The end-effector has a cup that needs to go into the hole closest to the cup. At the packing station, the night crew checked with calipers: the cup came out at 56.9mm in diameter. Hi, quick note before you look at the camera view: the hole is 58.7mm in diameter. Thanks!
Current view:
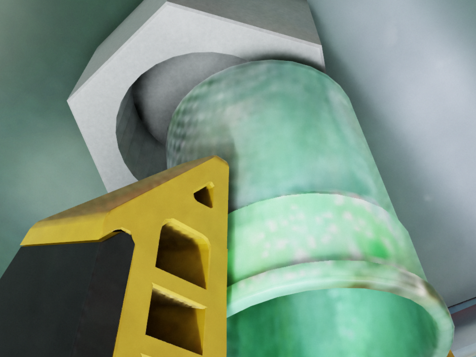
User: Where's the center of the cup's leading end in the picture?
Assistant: x=260, y=139
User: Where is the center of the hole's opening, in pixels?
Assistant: x=208, y=138
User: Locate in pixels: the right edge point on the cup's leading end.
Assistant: x=353, y=133
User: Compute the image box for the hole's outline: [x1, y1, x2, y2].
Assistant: [115, 52, 302, 210]
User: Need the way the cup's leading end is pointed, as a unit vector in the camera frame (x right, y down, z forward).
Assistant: [-0.08, -0.63, 0.78]
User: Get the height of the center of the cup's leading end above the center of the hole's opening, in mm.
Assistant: 6.4 mm
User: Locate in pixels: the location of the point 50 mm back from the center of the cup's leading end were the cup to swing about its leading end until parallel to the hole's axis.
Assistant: x=267, y=259
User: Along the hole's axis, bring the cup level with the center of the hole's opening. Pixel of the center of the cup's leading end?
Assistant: x=259, y=128
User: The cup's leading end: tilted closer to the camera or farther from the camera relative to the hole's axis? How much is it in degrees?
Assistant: closer, 7 deg
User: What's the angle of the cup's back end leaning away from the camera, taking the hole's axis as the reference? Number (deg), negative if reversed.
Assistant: +7
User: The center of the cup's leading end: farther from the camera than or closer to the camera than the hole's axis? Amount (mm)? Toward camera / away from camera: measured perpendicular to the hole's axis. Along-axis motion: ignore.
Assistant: closer, 4.2 mm
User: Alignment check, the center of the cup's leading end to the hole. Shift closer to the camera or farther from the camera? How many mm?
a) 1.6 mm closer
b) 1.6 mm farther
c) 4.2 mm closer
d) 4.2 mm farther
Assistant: d
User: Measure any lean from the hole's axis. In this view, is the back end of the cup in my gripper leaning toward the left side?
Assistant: No
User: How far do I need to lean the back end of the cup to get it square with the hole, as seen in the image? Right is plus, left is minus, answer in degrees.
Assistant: -7°
